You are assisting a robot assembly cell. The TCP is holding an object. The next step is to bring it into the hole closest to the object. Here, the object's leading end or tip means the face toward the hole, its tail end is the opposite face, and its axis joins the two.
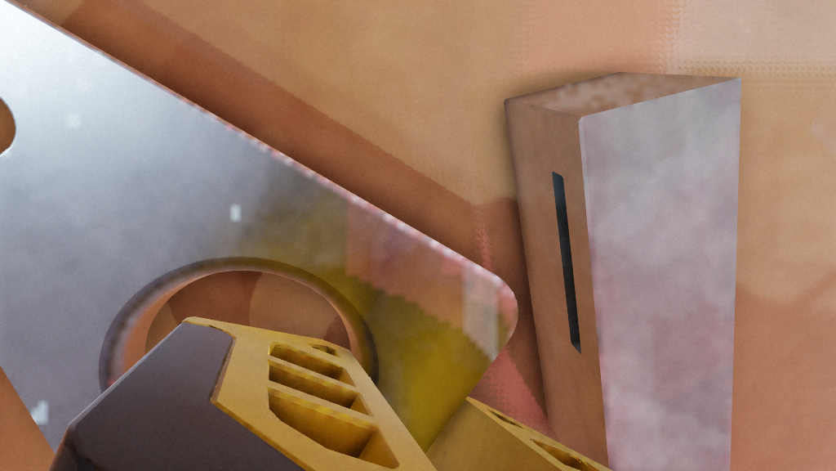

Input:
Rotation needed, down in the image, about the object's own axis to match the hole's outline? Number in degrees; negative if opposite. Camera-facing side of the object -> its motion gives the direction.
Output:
0.0
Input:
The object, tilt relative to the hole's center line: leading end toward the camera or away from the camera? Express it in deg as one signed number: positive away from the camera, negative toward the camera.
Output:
-0.2
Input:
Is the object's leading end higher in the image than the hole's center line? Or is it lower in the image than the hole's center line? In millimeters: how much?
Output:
4 mm lower
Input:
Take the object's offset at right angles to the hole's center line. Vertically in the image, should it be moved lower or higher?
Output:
Higher
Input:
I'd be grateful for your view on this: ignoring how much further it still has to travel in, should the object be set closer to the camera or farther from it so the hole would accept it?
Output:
farther
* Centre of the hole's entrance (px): (567, 267)
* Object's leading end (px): (516, 304)
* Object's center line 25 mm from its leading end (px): (377, 342)
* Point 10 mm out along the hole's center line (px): (515, 282)
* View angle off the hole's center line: 70.0°
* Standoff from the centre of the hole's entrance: 11 mm
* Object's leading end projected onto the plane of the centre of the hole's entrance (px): (577, 287)
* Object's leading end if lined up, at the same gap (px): (508, 283)
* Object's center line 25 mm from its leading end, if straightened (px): (377, 342)
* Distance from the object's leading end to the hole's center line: 4 mm
